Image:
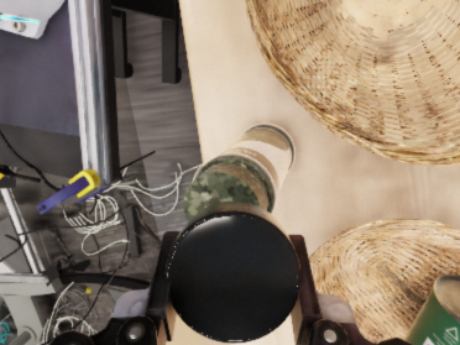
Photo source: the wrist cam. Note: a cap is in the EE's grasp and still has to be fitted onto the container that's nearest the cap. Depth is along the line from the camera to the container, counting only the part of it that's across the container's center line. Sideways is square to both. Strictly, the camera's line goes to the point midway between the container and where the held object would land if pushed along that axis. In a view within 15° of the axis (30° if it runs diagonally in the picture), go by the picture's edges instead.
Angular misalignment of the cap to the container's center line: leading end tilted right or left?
left
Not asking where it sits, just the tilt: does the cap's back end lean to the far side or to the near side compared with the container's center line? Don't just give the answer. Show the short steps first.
Leading end at (233, 259)
10 mm back along its center line: (233, 268)
If it were straight, that would be at (226, 273)
The difference has a component of 6.7 px to the near side
At about 2.06 px/mm, that's 6.7 / 2.06 = 3.3 mm
Its back end leans asin(3.3 / 10) = 19° that way, so its leading end points to the far side
Answer: near side
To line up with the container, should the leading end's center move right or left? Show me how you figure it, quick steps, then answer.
Leading end at (233, 259), container at (221, 211)
Gap along the axis ≈ 26.7 mm
Pushed straight on, it lands at (248, 229)
Its miss has a component of 33.1 px right
Scale that way ≈ 2.01 px/mm
Offset = 33.1 / 2.01 = 16.5 mm
Answer: left
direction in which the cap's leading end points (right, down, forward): [0.03, -0.07, 1.00]
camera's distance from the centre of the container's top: 16.3 cm
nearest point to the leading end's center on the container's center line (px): (201, 237)
